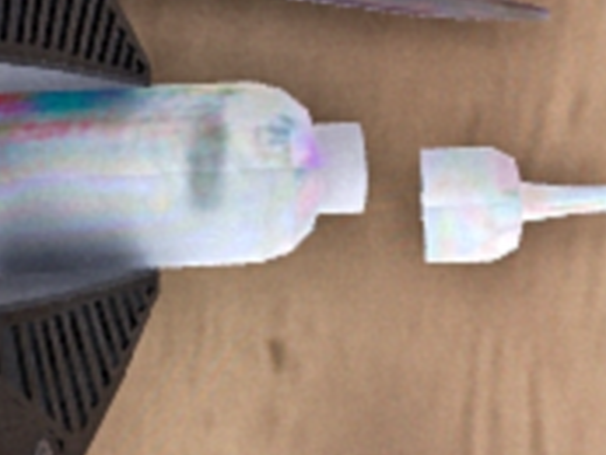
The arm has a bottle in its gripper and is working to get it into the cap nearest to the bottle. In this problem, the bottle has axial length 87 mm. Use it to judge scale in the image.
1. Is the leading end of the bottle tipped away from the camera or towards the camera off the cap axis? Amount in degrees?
Away, 10°
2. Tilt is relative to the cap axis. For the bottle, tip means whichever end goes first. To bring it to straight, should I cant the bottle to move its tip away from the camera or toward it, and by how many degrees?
Tip toward the camera, 10°
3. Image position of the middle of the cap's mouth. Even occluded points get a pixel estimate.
(423, 206)
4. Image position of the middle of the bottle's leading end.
(359, 167)
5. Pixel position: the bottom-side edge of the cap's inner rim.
(425, 254)
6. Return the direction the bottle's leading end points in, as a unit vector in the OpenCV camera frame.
[0.96, -0.04, 0.27]
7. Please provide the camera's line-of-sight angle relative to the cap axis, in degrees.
89°
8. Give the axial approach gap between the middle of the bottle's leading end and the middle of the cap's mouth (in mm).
11 mm
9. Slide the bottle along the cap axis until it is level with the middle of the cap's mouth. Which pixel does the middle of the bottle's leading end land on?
(422, 164)
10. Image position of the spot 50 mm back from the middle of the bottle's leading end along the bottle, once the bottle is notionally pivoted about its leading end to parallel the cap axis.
(79, 178)
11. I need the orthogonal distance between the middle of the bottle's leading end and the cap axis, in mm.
7 mm
